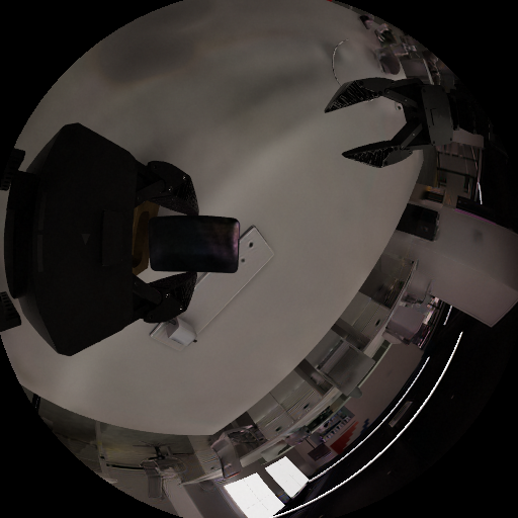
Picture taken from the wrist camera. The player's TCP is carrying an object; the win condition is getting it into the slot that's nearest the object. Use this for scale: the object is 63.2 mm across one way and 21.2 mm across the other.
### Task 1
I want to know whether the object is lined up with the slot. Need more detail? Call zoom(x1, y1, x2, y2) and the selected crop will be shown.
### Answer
zoom(90, 160, 280, 350)
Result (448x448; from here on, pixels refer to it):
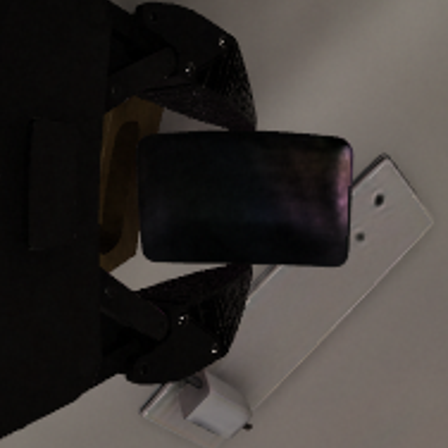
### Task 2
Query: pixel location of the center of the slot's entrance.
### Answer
[117, 188]
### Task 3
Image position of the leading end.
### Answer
[139, 196]
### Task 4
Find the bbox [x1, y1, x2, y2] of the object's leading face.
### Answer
[133, 140, 147, 250]
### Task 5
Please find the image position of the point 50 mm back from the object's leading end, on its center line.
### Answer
[236, 198]
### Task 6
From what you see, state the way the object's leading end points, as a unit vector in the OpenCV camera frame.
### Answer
[-0.99, -0.03, -0.17]
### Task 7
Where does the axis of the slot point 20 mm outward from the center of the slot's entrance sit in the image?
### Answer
[151, 198]
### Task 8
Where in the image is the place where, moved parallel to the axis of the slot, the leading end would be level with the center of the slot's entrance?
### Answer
[117, 189]
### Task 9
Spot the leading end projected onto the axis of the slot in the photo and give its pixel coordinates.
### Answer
[140, 194]
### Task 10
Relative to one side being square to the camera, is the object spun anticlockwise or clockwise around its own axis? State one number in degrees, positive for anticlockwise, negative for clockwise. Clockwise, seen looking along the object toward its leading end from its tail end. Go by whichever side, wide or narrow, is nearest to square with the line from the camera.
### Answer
10
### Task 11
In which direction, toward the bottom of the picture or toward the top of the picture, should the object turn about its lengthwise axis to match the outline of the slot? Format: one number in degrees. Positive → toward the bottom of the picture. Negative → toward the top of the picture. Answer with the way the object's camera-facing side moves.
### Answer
0
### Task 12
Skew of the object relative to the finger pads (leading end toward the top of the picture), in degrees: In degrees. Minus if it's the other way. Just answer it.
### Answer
0
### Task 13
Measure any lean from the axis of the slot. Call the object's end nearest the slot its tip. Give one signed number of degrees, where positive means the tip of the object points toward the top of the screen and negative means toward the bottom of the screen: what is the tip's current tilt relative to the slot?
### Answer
-14
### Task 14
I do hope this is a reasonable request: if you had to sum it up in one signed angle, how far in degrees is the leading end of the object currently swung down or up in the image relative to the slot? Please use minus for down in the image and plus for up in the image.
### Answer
-14°
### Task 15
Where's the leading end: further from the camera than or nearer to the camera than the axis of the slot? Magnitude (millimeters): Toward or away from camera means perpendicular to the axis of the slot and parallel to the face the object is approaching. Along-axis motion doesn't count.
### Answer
Hard to tell from this view: somewhere between 6.0 mm nearer and 7.0 mm further. I'd look again from closer, or from another side.
